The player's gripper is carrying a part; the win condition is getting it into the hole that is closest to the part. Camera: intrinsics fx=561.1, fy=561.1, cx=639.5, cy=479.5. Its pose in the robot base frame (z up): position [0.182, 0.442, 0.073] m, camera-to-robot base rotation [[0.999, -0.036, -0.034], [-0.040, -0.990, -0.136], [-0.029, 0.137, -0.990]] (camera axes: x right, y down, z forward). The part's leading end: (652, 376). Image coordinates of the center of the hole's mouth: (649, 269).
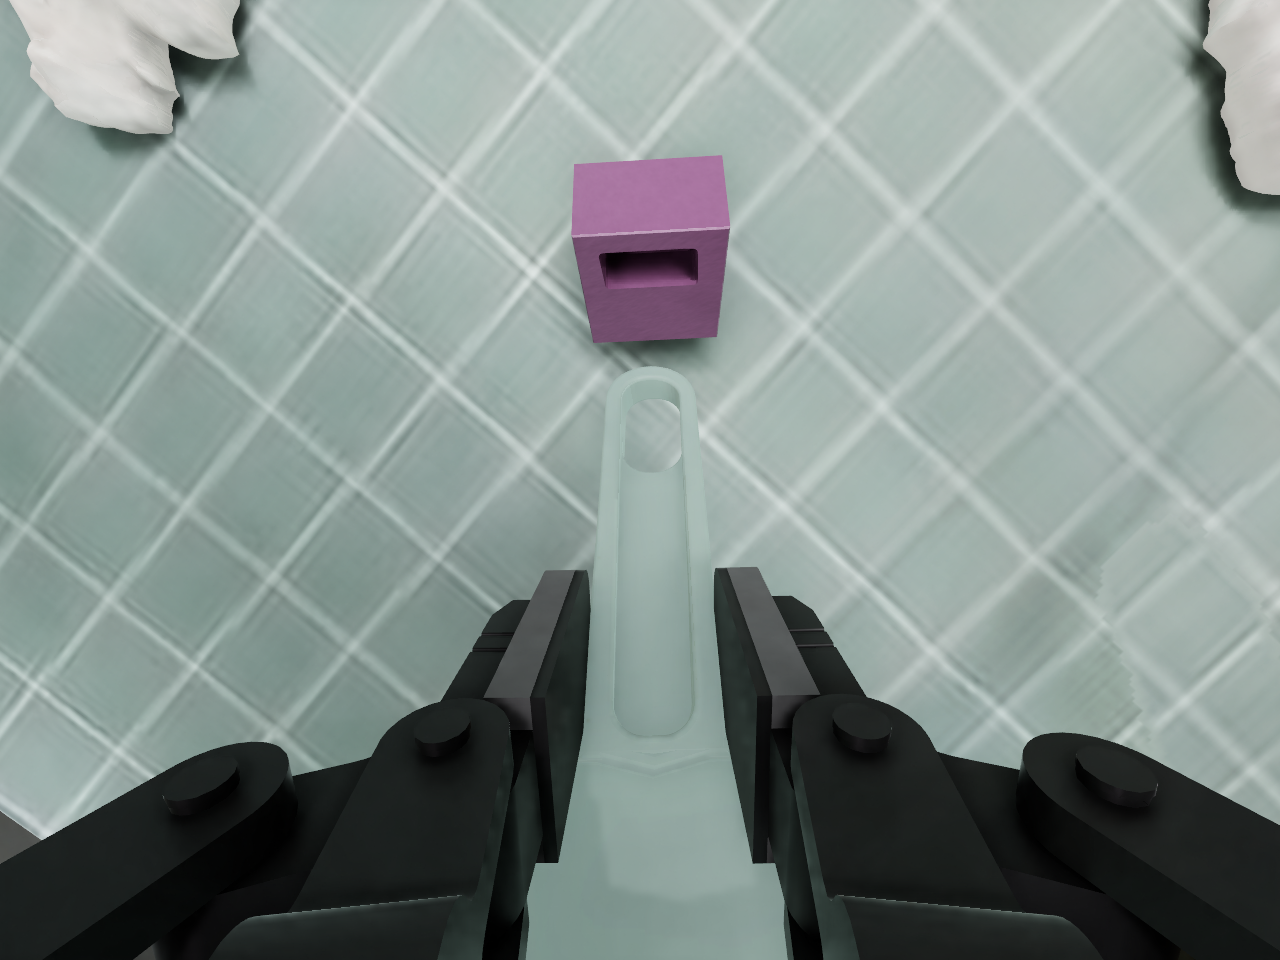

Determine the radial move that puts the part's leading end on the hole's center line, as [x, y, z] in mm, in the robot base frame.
[0.2, 1.4, 2.3]
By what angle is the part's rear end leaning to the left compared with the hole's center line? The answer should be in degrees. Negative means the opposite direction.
1
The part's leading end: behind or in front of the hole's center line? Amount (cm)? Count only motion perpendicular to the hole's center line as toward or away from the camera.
Behind, 0.3 cm
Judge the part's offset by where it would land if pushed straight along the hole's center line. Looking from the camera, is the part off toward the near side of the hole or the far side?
Far side
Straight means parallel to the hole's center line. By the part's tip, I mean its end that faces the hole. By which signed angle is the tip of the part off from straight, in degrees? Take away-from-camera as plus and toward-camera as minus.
+10°
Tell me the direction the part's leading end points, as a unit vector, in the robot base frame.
[0.02, 0.75, -0.67]
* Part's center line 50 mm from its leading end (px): (653, 567)
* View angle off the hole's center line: 46 deg
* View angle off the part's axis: 46 deg
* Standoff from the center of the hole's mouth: 3.1 cm
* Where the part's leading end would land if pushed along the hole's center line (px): (649, 277)
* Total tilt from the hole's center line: 10 deg
